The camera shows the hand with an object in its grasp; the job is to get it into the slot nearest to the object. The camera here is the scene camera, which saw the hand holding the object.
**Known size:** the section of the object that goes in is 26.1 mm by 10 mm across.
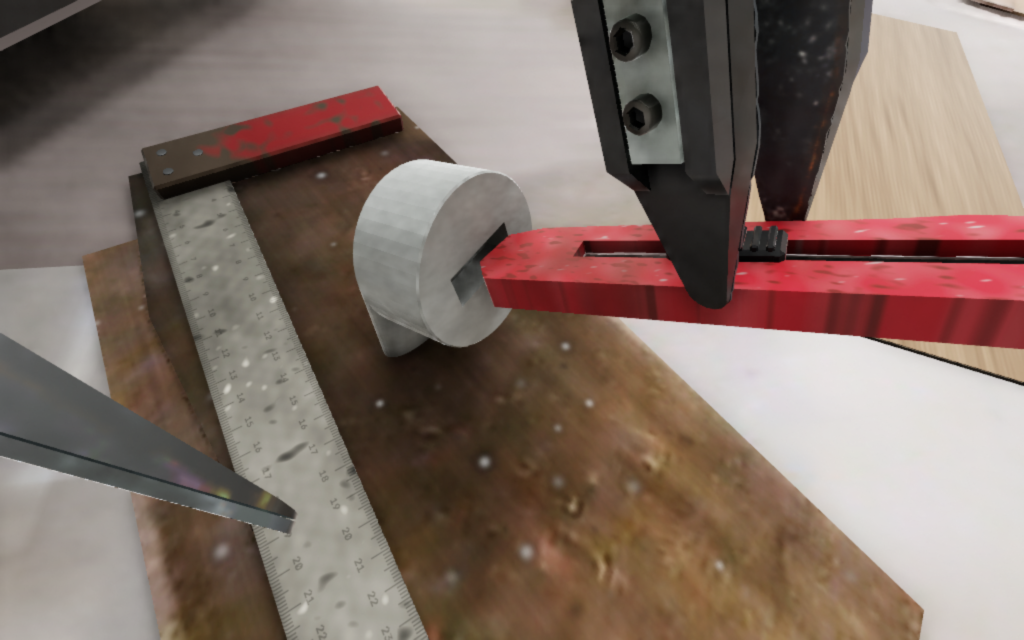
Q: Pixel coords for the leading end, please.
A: [493, 266]
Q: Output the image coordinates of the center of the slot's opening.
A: [483, 263]
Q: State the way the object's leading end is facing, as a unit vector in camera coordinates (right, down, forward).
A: [-0.85, -0.09, 0.52]
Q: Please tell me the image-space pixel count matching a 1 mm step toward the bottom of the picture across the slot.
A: 3.3
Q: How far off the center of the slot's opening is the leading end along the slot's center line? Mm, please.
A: 3.9 mm
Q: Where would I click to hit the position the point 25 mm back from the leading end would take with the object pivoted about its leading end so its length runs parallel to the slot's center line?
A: [564, 288]
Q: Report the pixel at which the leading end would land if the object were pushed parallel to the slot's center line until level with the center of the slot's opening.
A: [483, 263]
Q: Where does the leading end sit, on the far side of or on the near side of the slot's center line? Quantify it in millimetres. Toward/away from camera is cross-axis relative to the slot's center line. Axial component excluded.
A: 0.1 mm to the near side
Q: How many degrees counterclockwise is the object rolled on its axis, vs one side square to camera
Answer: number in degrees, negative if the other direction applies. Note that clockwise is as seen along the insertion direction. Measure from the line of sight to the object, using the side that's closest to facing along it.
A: 35
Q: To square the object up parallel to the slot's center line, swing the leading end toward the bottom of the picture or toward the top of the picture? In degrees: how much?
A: 12 deg up
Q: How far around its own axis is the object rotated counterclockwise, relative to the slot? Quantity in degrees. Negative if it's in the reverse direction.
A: -8
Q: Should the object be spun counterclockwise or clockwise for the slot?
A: Counterclockwise
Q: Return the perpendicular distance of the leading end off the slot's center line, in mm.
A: 0.2
